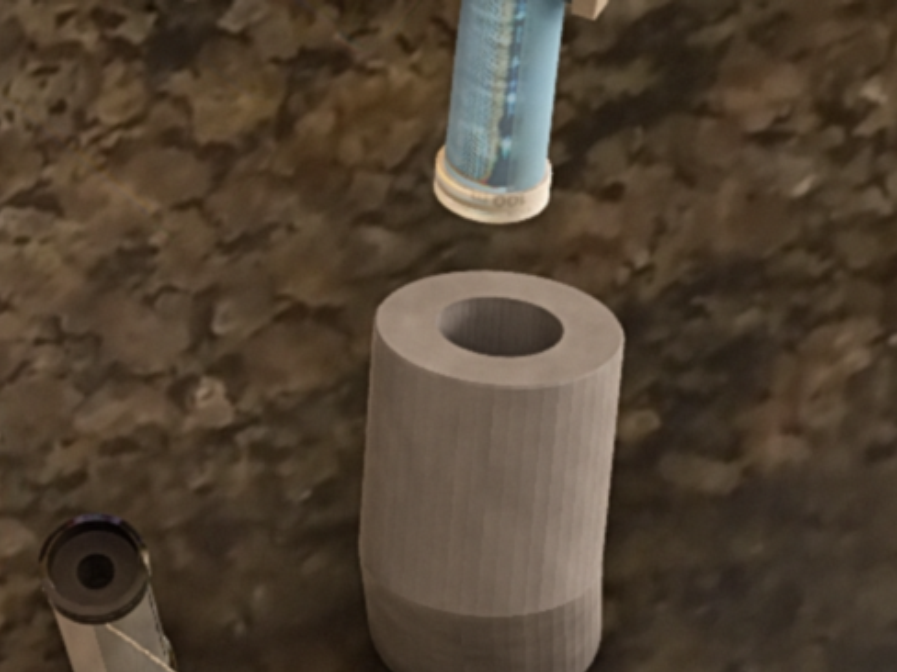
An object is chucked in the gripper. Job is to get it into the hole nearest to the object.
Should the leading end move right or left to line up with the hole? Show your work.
Leading end at (490, 192), hole at (499, 326)
Gap along the axis ≈ 29.1 mm
Pushed straight in, it lands at (478, 339)
Its miss has a component of 19.2 px left
Scale that way ≈ 5.57 px/mm
Offset = 19.2 / 5.57 = 3.4 mm
So: Right
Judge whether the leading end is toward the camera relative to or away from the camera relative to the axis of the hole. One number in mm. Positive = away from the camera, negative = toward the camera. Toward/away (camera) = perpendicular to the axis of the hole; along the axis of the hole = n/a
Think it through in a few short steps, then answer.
Leading end at (490, 192), hole at (499, 326)
Gap along the axis ≈ 29.1 mm
Pushed straight in, it lands at (478, 339)
Its miss has a component of 14.3 px toward the camera
Scale that way ≈ 2.57 px/mm
Offset = 14.3 / 2.57 = 5.6 mm
So: -5.6
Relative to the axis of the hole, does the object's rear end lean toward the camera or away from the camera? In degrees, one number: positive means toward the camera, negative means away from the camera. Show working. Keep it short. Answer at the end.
If it were straight, the object would be seen about 64° from end-on
It's seen about 57° from end-on
Its rear end leans 64 - 57 = 7° toward the camera, so its leading end points away from the camera
So: +7
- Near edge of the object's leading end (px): (487, 225)
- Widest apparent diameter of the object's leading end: 115 px
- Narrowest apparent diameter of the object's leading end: 63 px
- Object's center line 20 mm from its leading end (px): (501, 96)
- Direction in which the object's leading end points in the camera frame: [-0.07, 0.79, 0.61]
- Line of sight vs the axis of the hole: 63°
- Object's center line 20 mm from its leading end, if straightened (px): (498, 88)
